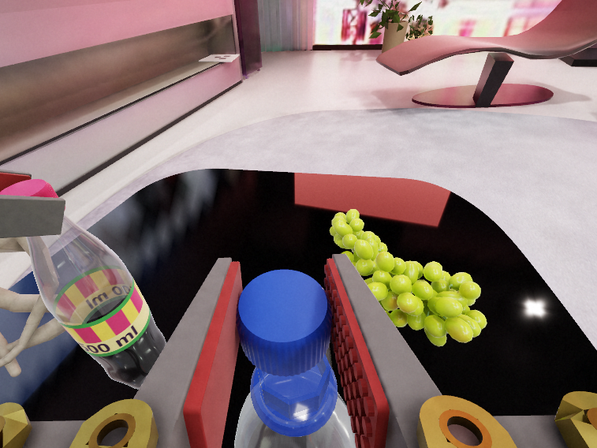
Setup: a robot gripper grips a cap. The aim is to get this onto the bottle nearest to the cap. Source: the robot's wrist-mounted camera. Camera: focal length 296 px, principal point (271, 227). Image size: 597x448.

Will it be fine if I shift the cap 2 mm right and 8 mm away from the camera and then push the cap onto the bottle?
Not yet. That move goes the wrong way. Shift the cap 2 mm right and 8 mm toward the camera. Then slide it straight on.

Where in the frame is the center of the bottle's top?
(292, 363)

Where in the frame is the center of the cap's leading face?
(284, 331)

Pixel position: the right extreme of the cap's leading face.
(329, 329)

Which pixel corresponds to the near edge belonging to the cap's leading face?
(286, 376)

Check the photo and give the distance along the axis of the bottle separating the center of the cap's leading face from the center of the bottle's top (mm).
7 mm

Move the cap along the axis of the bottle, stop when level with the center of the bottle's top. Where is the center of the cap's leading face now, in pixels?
(285, 342)

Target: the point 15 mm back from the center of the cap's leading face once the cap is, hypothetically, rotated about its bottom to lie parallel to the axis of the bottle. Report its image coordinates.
(283, 304)

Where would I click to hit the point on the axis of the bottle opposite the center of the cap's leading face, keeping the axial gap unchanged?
(292, 353)
